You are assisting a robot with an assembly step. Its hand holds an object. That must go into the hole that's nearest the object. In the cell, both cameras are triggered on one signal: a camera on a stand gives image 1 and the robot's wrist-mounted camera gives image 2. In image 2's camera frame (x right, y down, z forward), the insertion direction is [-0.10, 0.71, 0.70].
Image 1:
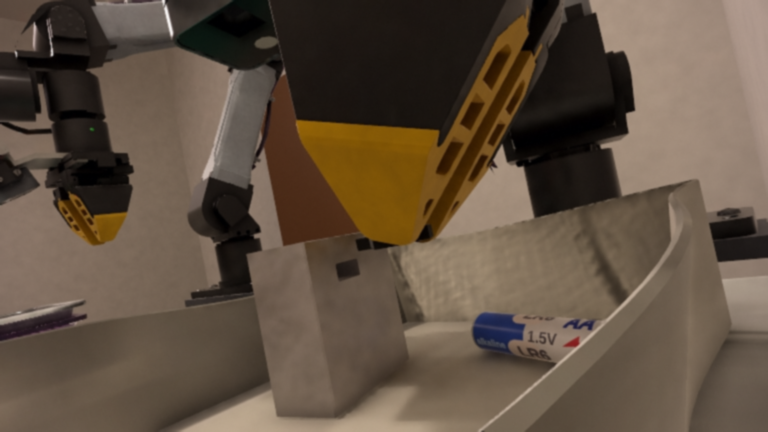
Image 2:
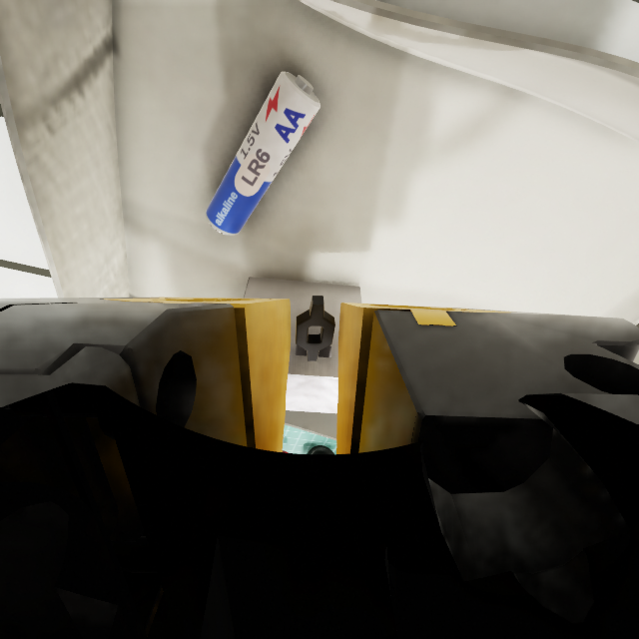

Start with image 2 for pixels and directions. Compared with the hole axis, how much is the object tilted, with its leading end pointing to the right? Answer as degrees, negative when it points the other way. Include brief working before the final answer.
Leading end at [311, 356]
20 mm back along its center line: [316, 310]
If it were straight, that would be at [317, 310]
The difference has a component of 1.1 px to the left
At about 3.62 px/mm, that's 1.1 / 3.62 = 0.3 mm
Its back end leans asin(0.3 / 20) = 1° that way, so its leading end points to the right
Answer: 1
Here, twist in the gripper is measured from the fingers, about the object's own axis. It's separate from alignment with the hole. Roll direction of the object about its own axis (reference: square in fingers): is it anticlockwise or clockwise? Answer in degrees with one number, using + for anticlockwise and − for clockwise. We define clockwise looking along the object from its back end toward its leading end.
5
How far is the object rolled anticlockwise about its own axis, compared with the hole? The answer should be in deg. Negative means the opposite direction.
4
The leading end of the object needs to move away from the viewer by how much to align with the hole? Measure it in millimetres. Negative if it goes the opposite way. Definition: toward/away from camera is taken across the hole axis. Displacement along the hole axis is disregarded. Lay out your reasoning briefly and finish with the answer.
Image 2: leading end at [311, 356], hole at [313, 350]
Image 1: leading end at [359, 244], hole at [348, 269]
Let g be the gap along the axis, d the offset away from image 2's camera, and s the offset to the right in image 2
s ≈ -0.3 mm
In image 2 it looks -2.1 mm out along the axis: 0.65 g + 0.76 d = -2.1
In image 1 it looks -7.1 mm across the axis (down is positive): 1.0 d = -7.1
Solving: g = 5.1 mm, d = -7.1 mm
Answer: 7.1
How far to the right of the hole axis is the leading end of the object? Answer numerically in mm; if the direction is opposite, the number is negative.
-0.3
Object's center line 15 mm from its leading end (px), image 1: [402, 236]
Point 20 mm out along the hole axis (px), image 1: [405, 260]
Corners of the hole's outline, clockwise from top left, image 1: [335, 264], [356, 258], [360, 274], [338, 281]
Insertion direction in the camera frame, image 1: [-0.86, 0.19, 0.47]
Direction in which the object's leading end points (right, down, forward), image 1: [-0.87, 0.19, 0.46]
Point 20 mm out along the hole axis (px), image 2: [319, 307]
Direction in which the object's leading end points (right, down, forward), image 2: [-0.09, 0.72, 0.69]
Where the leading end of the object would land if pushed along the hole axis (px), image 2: [310, 366]
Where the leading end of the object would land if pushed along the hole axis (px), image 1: [345, 246]
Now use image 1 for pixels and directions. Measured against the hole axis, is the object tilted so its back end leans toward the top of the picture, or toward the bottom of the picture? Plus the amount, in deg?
0 deg
